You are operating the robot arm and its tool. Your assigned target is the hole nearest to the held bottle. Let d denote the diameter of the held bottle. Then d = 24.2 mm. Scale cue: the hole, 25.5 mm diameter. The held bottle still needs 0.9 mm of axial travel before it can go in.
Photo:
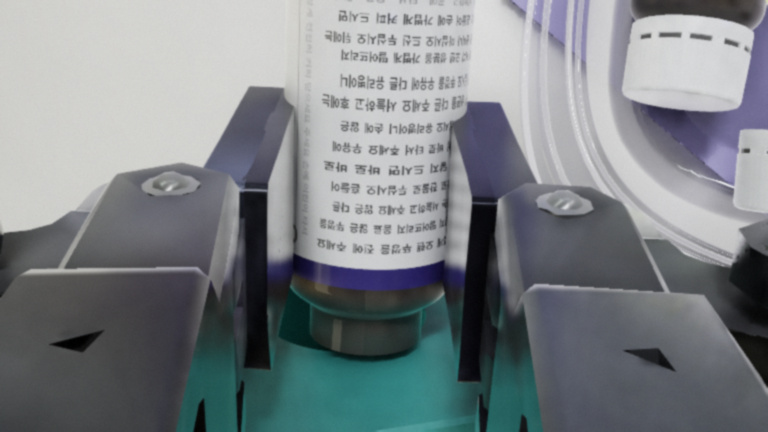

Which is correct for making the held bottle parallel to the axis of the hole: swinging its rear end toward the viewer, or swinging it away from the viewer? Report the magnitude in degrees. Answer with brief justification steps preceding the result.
If it were straight, the held bottle would be seen about 61° from end-on
It's seen about 66° from end-on
Its rear end leans 66 - 61 = 5° away from the viewer, so its leading end points toward the viewer
Final answer: Toward, 5°

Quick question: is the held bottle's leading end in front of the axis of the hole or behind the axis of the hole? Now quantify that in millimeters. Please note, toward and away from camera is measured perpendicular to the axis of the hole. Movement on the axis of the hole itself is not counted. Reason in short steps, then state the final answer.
Leading end at [365, 331], hole at [342, 309]
Gap along the axis ≈ 0.9 mm
Pushed straight in, it lands at [365, 336]
Its miss has a component of 25.8 px toward the viewer
Scale that way ≈ 3.18 px/mm
Offset = 25.8 / 3.18 = 8.1 mm
Final answer: In front, 8.1 mm

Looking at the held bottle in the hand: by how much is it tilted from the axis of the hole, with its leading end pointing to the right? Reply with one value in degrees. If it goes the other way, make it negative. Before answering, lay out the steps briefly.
Leading end at [365, 331]
30 mm back along its center line: [374, 124]
If it were straight, that would be at [374, 128]
The difference has a component of 0.1 px to the left
At about 7.54 px/mm, that's 0.1 / 7.54 = 0.0 mm
Its rear end leans asin(0.0 / 30) = 0° that way
Final answer: 0
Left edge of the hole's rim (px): [259, 306]
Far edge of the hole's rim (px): [345, 274]
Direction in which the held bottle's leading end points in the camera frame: [-0.05, 0.96, 0.27]
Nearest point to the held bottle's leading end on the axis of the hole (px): [343, 304]
